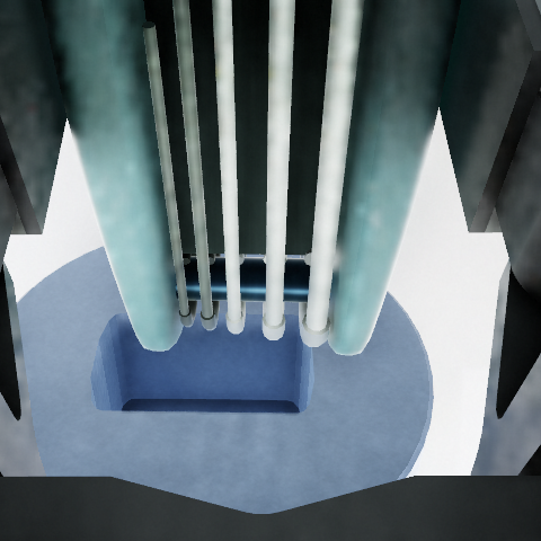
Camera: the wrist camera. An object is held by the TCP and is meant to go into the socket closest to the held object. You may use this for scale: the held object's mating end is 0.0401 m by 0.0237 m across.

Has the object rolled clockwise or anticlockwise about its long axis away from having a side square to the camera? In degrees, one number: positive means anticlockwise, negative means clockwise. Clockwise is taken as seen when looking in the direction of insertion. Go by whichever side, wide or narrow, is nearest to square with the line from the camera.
-2
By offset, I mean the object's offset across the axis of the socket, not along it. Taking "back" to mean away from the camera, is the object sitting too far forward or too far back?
too far forward
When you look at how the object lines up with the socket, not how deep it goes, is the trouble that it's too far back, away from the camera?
No
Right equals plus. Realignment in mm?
-9.0 mm
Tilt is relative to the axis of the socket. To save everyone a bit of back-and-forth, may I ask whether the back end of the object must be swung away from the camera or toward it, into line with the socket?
Away
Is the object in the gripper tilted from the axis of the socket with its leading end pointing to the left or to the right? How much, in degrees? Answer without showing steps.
1° right
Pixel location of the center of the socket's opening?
x=203, y=359
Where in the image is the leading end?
x=253, y=325
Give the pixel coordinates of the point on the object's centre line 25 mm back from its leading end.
x=253, y=215
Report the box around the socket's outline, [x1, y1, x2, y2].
[83, 312, 316, 413]
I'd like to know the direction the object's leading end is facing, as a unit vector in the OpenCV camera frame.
[0.02, 0.67, 0.74]
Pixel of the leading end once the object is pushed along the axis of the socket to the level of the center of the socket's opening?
x=253, y=400
